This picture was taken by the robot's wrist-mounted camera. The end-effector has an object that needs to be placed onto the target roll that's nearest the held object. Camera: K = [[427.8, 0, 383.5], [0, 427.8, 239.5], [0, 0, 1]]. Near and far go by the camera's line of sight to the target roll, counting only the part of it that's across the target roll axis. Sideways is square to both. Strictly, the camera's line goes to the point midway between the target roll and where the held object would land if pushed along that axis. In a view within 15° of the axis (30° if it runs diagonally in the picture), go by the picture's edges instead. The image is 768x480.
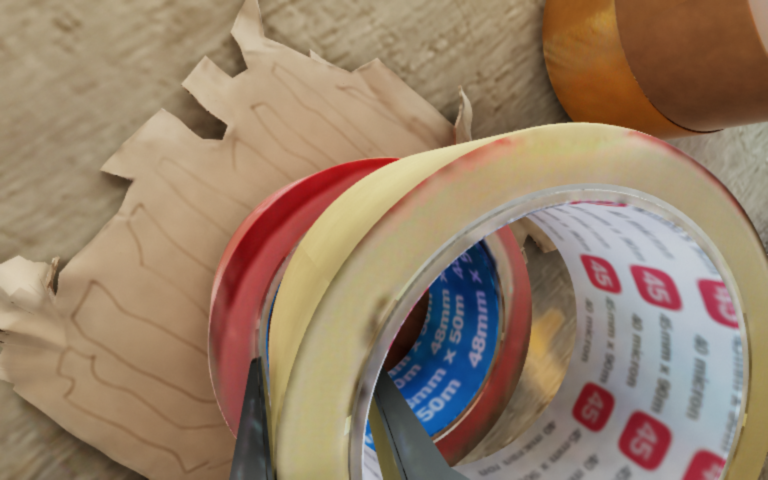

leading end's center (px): (459, 336)
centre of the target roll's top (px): (394, 331)
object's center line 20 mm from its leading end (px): (499, 365)
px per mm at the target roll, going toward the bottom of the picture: 3.4
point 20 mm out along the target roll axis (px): (425, 352)
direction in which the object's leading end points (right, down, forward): [-0.28, -0.11, 0.95]
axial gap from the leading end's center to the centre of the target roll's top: 15.2 mm
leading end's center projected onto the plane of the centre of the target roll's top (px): (433, 323)

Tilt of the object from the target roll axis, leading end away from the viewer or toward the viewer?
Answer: away

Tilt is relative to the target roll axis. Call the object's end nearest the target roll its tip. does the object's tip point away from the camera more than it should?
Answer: yes

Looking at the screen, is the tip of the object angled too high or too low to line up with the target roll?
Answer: Too high

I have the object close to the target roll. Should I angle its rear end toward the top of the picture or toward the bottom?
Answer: Top

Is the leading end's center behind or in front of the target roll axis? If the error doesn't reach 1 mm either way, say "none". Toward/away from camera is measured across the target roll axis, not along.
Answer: behind

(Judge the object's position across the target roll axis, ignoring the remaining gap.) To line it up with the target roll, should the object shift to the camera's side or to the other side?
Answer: the camera's side
